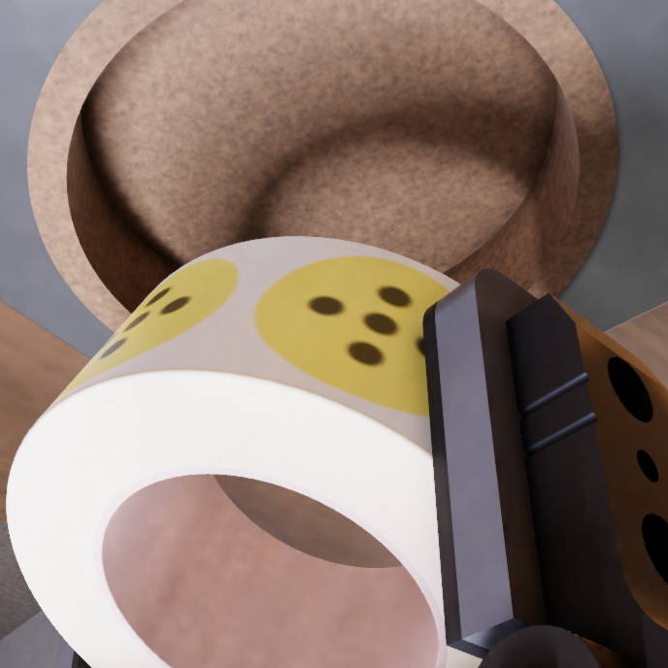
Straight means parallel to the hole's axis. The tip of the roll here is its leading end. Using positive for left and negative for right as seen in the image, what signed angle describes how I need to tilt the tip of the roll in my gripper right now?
19°

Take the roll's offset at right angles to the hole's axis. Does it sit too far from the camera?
Yes.

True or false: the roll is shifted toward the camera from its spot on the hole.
False

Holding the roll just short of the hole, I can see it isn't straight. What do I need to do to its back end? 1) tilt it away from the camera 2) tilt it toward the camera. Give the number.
1

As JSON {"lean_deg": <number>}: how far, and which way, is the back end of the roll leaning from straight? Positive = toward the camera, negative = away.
{"lean_deg": 15}
